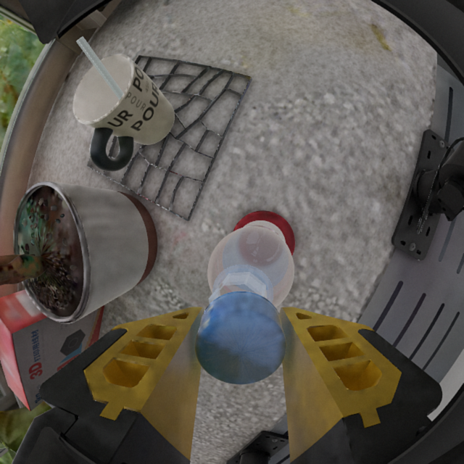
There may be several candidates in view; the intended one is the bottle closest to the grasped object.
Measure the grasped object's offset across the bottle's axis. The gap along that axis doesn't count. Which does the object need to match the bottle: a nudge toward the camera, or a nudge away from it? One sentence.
It needs a nudge toward the camera.
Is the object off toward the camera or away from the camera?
away from the camera
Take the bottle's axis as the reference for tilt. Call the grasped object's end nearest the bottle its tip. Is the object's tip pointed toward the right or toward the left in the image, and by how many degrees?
Toward the left, 7°
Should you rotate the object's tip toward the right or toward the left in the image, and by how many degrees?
Toward the right, 7°
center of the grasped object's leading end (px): (240, 327)
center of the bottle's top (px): (237, 308)
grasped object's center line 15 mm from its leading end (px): (240, 346)
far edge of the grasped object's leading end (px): (229, 357)
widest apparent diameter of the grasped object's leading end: 80 px
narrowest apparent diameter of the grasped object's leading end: 69 px
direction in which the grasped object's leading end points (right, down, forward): [0.04, -0.07, 1.00]
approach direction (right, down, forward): [0.18, -0.08, 0.98]
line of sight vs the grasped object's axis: 28°
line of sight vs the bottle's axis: 25°
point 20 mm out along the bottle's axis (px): (228, 330)
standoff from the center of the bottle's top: 10.4 mm
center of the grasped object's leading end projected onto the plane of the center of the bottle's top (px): (244, 316)
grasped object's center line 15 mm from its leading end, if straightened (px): (234, 347)
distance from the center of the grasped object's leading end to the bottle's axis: 4.9 mm
